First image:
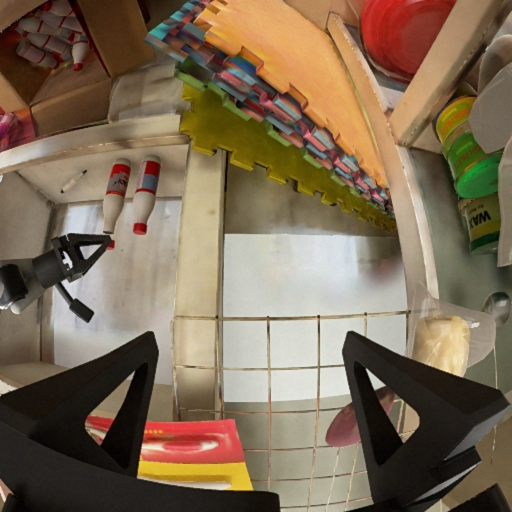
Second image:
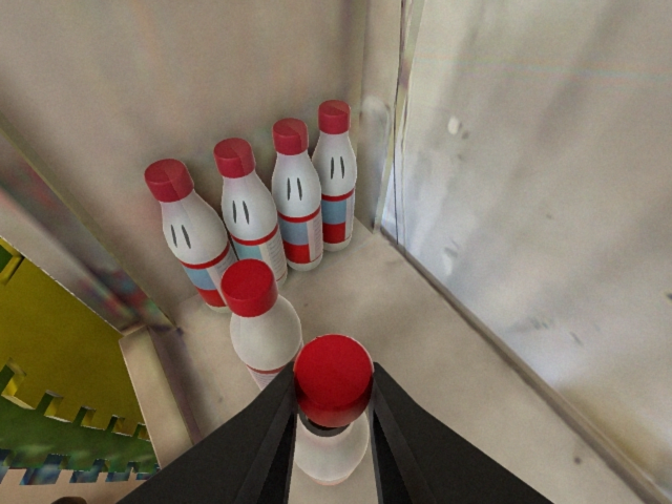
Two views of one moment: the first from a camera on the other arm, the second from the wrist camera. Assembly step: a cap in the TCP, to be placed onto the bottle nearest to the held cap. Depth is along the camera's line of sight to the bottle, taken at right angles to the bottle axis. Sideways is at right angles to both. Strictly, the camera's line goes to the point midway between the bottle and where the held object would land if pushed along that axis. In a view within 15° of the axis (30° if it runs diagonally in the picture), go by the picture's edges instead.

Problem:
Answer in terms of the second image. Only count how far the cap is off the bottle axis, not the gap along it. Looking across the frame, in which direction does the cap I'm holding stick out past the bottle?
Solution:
To the right.

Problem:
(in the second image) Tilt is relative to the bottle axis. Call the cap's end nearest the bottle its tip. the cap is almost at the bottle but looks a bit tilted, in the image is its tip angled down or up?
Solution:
its tip is angled down.

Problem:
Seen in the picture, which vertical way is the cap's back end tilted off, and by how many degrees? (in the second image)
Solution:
Up, 6°

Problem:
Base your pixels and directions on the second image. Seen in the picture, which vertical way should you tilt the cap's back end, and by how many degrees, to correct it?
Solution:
Down, 6°

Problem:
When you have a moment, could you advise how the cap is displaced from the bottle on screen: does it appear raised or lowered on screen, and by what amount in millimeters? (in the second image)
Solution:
Raised, 2.4 mm

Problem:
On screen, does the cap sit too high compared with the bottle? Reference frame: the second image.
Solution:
Yes

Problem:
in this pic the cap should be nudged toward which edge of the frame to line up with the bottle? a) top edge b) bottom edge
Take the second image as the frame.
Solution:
b
